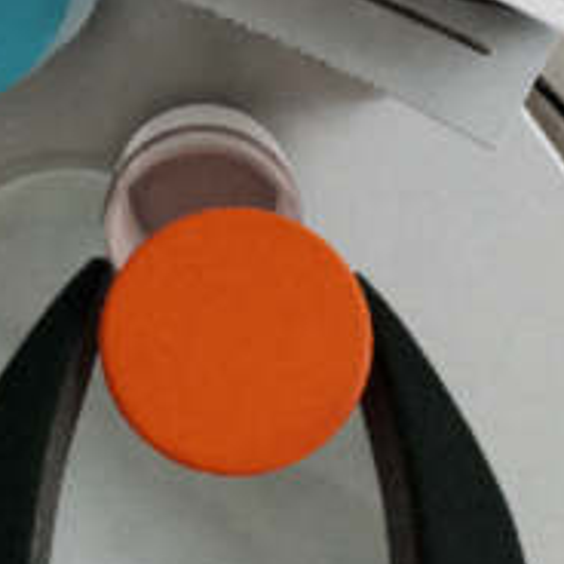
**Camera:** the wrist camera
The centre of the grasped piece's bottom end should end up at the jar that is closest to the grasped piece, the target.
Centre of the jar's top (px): (202, 241)
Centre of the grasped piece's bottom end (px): (233, 352)
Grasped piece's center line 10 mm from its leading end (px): (235, 342)
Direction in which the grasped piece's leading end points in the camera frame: [0.04, 0.21, 0.98]
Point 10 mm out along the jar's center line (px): (202, 254)
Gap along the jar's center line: 34.6 mm
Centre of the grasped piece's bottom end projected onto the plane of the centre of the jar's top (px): (229, 291)
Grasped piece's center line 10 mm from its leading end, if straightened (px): (235, 374)

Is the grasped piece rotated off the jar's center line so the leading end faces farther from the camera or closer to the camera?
Farther

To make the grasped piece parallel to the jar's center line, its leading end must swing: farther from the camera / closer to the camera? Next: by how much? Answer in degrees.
38° closer

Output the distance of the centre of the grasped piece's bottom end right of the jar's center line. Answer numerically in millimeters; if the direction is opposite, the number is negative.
6.6

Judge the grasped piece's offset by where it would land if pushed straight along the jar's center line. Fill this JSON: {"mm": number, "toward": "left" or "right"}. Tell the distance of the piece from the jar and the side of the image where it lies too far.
{"mm": 6.6, "toward": "right"}

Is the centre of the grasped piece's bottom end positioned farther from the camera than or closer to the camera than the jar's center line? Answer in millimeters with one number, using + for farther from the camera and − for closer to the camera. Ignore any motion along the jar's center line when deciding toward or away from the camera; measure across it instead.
13.8
